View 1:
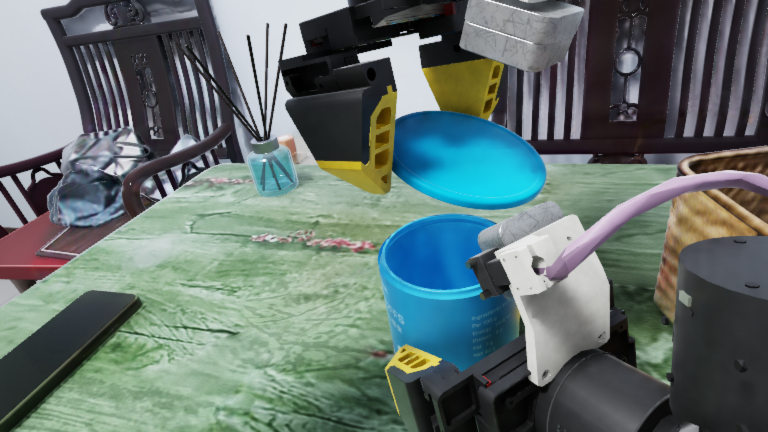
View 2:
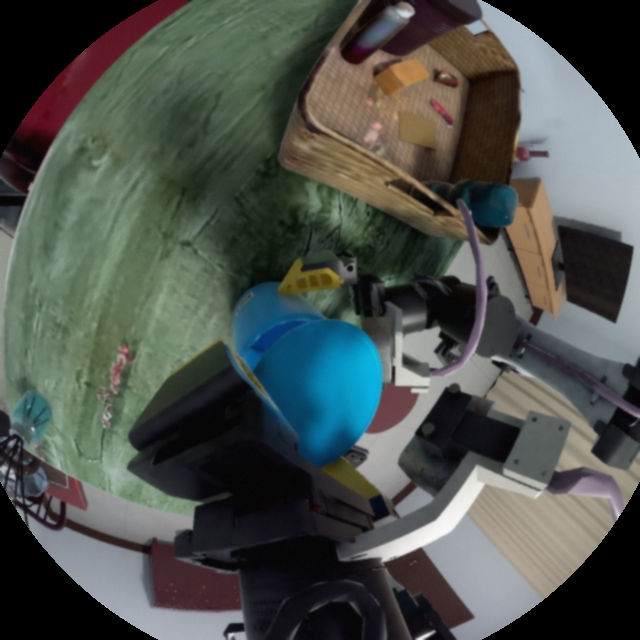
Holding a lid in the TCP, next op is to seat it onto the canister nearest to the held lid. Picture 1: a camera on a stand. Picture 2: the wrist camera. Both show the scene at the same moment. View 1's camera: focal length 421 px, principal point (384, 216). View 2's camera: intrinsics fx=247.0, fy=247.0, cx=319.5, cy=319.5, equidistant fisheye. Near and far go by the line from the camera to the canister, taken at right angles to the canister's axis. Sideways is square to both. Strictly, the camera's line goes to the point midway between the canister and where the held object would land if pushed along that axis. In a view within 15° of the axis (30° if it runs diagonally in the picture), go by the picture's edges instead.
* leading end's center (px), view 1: (462, 157)
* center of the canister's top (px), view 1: (447, 247)
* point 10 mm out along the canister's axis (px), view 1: (446, 235)
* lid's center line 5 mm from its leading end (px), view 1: (464, 150)
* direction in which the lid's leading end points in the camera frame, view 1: [-0.15, 0.75, 0.64]
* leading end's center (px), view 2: (321, 401)
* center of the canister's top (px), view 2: (295, 368)
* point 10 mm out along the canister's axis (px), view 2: (298, 374)
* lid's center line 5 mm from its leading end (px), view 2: (326, 404)
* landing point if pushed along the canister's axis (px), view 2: (294, 352)
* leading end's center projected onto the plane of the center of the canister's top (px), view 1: (466, 240)

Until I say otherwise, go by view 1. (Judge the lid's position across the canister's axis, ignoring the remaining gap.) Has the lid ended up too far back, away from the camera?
Yes

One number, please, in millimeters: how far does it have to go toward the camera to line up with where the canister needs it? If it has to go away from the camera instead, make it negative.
+7 mm

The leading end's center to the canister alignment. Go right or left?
left

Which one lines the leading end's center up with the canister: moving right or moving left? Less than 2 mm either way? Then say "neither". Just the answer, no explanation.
left

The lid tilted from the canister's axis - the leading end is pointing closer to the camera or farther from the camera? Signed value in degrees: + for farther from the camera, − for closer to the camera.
8

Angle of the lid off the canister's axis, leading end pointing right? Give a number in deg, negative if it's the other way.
-17

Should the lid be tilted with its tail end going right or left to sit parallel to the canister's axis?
left
